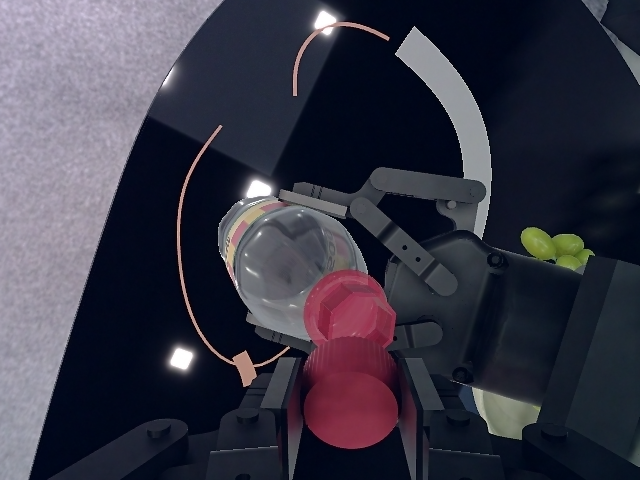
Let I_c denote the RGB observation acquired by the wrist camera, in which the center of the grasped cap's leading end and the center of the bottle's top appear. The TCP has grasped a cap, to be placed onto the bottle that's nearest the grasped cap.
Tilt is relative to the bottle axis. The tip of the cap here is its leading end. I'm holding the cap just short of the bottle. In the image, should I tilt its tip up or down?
Down
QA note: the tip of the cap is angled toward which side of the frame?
Right
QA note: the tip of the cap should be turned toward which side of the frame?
Left
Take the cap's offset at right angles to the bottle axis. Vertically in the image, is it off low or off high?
Low
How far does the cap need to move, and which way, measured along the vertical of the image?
13.4 mm toward the top
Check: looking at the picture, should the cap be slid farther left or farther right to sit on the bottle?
Farther right
